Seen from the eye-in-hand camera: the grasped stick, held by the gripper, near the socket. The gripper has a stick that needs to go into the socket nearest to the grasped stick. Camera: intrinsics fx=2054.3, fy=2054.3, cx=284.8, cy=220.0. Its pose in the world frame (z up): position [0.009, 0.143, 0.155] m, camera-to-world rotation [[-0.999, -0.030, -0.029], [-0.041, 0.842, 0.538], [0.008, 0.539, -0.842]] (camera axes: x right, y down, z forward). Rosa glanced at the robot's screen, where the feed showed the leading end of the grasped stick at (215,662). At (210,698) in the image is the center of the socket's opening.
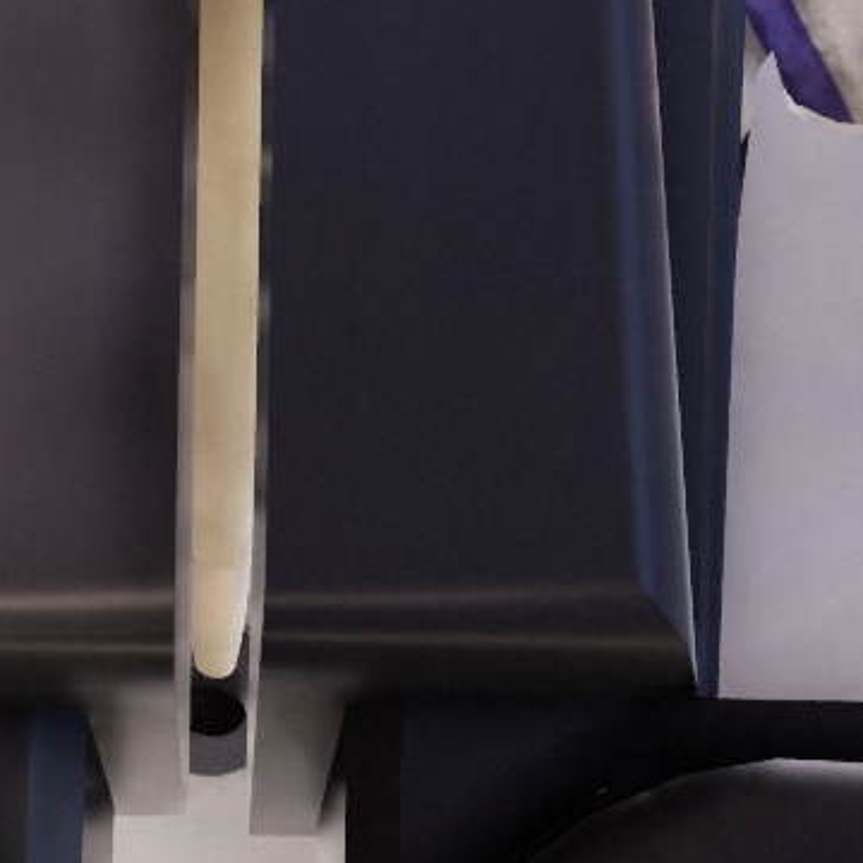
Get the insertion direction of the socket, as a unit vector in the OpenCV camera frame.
[-0.04, 0.38, 0.92]
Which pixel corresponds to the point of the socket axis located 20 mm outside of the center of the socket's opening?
(211,661)
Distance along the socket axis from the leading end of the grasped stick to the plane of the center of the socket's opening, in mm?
Hard to tell when looking along the axis: about 0 to 15 mm. A side view would settle it.
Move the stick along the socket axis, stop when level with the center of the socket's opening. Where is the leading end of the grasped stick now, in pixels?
(214,674)
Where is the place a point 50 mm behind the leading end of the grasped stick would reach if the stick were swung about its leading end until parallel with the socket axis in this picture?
(219,538)
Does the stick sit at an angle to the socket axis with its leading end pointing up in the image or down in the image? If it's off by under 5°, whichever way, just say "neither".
neither
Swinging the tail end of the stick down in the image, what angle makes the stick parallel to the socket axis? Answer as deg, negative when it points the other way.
-0.7
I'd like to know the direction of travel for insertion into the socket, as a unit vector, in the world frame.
[0.00, 0.82, -0.57]
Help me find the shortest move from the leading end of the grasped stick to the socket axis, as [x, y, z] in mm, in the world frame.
[0.4, 1.4, 2.0]
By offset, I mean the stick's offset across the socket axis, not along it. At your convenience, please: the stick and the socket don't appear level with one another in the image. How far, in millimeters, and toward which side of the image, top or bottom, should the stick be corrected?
Toward the bottom, 2.4 mm
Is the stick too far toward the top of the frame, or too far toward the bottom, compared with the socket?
Too far toward the top
